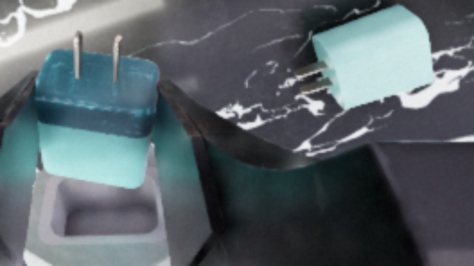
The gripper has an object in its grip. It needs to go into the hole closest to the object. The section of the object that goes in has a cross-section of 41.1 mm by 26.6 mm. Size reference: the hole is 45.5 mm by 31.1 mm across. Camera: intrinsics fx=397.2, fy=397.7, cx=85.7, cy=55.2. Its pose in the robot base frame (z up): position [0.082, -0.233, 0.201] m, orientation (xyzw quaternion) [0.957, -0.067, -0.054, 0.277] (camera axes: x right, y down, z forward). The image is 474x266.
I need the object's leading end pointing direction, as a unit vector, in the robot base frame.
[-0.15, -0.98, -0.10]
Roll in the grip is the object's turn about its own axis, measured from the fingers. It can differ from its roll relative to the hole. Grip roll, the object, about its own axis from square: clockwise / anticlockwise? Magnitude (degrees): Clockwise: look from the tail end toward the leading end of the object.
Clockwise, 10 degrees
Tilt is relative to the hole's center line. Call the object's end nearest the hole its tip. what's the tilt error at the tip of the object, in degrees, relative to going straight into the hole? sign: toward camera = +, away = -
-8°
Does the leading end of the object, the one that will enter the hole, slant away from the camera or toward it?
away
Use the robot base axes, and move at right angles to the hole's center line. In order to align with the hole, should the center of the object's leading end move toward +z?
Yes
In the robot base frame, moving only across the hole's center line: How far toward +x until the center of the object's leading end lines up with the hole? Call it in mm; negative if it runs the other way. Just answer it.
-0.1
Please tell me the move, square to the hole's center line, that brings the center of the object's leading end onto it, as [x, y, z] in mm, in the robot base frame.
[-0.1, 0.0, 2.3]
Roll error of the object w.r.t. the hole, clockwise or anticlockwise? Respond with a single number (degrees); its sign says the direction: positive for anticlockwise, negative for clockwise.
-9
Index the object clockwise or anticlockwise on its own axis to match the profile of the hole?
Anticlockwise
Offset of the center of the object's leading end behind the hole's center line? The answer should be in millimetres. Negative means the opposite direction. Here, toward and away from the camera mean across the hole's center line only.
2.3
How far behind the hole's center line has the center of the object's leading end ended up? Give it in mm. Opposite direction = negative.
2.3
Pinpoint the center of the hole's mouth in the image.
(104, 203)
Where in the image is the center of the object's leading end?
(96, 157)
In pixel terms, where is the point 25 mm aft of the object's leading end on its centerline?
(96, 115)
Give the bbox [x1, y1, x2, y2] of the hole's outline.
[48, 172, 159, 237]
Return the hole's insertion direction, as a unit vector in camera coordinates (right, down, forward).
[0.16, 0.84, 0.52]
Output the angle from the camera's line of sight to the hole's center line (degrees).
38 degrees
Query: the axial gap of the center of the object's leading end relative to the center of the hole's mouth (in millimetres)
25.7 mm
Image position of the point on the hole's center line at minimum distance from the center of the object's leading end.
(95, 162)
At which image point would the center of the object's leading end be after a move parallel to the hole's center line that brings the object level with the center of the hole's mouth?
(104, 198)
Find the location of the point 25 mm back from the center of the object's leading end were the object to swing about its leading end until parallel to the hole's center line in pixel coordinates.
(86, 111)
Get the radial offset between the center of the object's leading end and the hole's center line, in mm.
2.3 mm
